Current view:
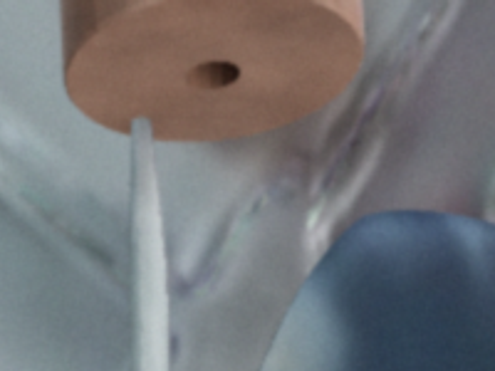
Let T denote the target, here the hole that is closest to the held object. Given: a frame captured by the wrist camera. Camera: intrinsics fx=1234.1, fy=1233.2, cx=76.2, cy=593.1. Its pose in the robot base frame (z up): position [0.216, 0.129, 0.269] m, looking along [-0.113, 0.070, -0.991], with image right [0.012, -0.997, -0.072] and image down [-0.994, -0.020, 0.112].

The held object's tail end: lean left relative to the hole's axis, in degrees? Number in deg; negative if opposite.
1
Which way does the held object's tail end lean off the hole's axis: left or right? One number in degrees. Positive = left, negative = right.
1
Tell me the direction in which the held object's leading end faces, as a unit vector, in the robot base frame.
[0.99, 0.05, -0.13]
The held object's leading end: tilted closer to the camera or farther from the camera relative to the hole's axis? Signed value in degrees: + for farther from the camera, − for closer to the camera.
-4
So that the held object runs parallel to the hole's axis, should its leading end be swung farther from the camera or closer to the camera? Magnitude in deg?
4° farther
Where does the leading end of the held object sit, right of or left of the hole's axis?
Left
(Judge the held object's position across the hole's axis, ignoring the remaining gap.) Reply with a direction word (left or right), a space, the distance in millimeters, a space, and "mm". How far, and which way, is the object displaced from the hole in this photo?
left 10.2 mm
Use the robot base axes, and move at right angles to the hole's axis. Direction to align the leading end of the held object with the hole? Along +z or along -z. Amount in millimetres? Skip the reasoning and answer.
5.3 mm +z
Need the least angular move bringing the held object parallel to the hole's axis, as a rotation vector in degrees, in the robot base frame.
[0, 4, 1]
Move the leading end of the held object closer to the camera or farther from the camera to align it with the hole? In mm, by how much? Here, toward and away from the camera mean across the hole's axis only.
5.2 mm closer
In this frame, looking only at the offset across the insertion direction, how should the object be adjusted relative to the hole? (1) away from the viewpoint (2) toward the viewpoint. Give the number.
2
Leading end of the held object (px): [141, 121]
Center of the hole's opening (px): [212, 75]
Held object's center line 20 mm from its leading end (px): [146, 261]
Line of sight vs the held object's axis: 68°
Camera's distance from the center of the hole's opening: 18.4 cm
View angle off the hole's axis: 62°
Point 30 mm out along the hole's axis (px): [224, 288]
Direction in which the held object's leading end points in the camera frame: [-0.03, -1.00, 0.02]
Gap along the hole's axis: 3.1 mm
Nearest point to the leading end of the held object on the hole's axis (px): [213, 96]
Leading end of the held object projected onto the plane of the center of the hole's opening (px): [140, 100]
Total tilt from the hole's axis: 4°
